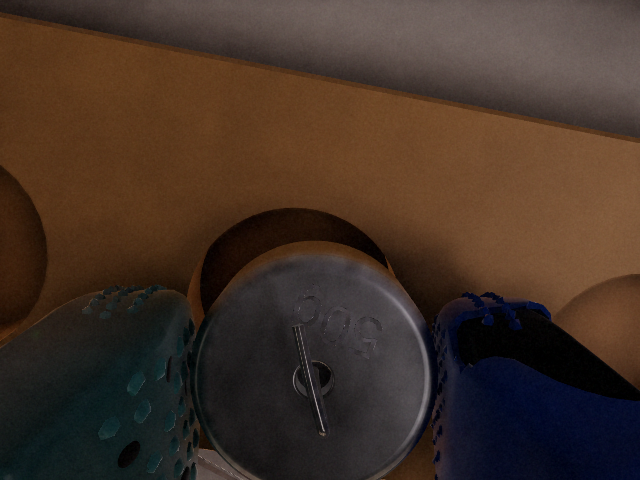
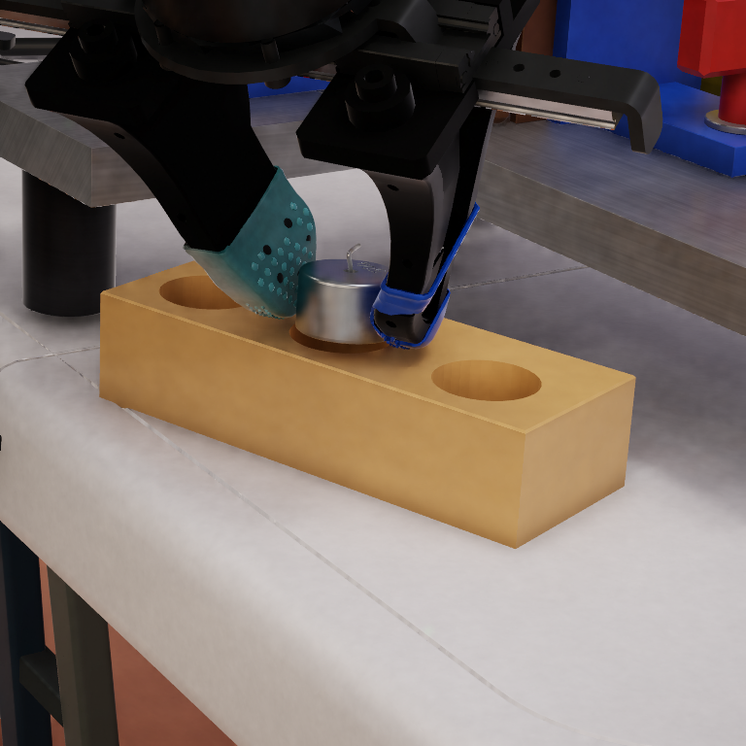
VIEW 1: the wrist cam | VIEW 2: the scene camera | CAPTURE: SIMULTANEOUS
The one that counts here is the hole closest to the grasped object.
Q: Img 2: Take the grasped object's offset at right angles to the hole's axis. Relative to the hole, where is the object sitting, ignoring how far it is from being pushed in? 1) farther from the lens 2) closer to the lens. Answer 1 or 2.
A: 2
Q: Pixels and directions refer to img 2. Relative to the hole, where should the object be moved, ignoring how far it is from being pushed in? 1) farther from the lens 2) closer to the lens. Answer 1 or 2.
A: 1
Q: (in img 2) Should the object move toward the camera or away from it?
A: away
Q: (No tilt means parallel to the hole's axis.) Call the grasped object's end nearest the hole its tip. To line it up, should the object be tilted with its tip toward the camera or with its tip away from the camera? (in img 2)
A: Tilt it 5° with its tip away from the camera.
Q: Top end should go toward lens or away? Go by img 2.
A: toward
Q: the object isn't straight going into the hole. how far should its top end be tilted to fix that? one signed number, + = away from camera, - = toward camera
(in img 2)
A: -5°
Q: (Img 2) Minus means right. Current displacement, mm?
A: -1 mm
